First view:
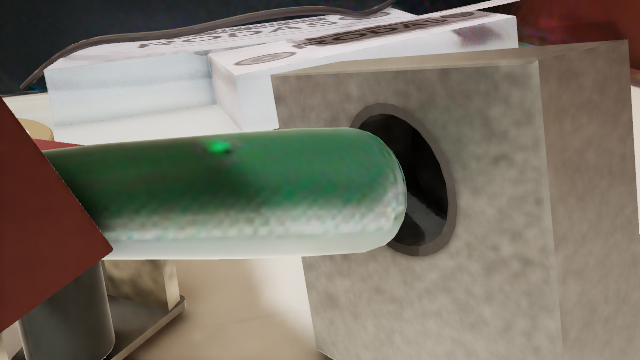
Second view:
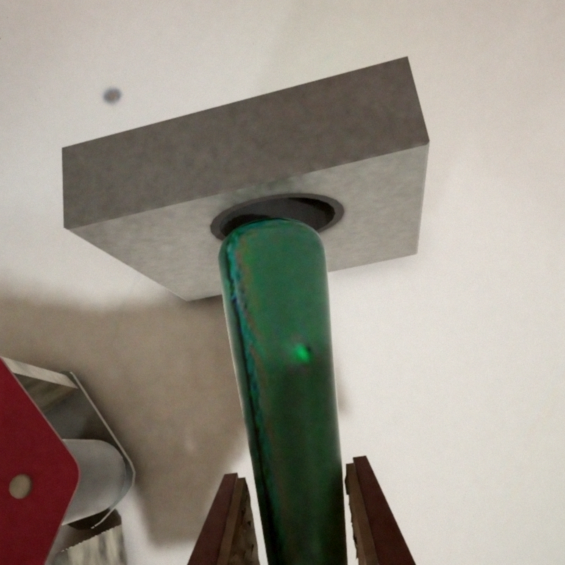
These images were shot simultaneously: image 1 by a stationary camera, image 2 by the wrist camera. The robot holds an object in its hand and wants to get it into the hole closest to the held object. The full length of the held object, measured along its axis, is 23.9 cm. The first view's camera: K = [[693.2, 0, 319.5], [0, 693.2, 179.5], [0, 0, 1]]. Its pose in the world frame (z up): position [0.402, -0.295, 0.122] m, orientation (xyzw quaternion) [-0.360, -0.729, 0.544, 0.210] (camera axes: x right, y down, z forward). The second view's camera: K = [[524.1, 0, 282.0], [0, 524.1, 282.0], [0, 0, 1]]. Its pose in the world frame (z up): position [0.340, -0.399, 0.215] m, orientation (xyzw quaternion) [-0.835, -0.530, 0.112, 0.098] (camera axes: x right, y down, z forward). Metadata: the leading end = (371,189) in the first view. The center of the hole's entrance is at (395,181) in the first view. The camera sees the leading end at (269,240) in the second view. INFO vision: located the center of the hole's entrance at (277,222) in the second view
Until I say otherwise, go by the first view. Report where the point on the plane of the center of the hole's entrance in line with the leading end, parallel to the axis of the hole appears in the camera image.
(387,184)
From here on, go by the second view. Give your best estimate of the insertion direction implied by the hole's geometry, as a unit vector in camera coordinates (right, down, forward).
[-0.14, -0.95, 0.29]
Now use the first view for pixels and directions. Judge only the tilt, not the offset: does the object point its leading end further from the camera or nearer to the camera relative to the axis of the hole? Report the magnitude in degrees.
4 deg further
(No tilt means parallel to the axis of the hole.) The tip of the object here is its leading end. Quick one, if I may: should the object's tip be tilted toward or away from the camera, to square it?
Toward
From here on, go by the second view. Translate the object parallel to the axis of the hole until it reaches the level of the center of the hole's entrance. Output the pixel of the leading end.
(267,226)
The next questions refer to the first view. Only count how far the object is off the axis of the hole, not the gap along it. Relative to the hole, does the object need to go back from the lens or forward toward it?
Forward toward the lens, 4 mm.
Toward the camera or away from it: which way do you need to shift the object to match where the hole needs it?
Toward
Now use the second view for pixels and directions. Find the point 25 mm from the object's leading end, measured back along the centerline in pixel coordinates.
(278,313)
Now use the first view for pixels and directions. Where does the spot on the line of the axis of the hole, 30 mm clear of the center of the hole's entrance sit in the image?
(285,215)
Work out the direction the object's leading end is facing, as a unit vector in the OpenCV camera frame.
[0.84, -0.04, 0.54]
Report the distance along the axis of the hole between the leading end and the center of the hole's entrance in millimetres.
5 mm
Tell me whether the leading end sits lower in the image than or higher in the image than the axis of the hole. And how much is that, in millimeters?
0 mm
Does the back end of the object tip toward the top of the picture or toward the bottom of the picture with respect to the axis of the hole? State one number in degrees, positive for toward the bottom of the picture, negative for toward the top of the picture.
-11
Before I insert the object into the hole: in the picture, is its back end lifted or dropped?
Lifted
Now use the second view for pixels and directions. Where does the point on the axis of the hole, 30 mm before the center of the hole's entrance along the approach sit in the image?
(292,317)
